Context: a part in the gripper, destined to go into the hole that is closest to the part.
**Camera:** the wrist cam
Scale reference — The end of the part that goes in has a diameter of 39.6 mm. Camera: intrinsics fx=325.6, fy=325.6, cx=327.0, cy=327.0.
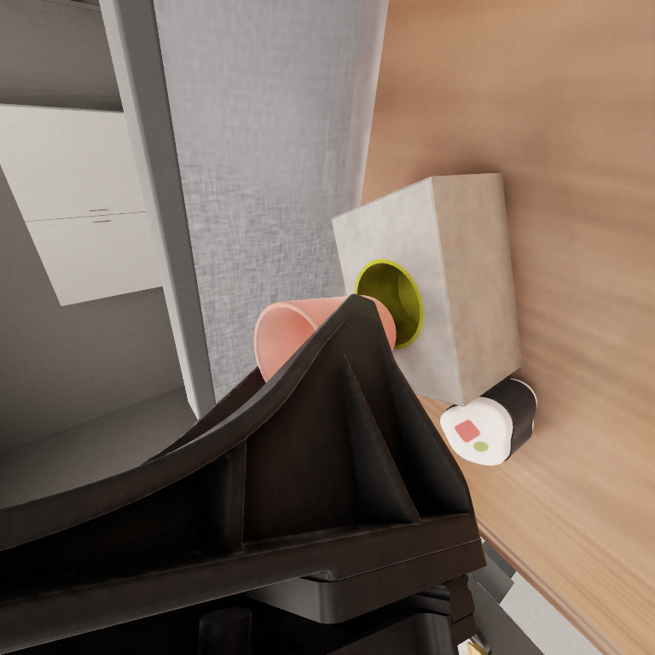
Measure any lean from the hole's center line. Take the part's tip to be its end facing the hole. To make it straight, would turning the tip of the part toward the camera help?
Yes
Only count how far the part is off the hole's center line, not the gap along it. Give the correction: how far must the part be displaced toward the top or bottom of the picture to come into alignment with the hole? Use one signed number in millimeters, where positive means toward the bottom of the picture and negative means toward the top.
-7.6 mm
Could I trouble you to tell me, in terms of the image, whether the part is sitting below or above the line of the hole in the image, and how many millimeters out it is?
Below, 7.6 mm
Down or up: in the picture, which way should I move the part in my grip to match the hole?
up
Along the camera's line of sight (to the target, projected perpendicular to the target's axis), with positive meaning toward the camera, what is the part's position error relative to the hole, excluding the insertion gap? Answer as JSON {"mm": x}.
{"mm": -9.7}
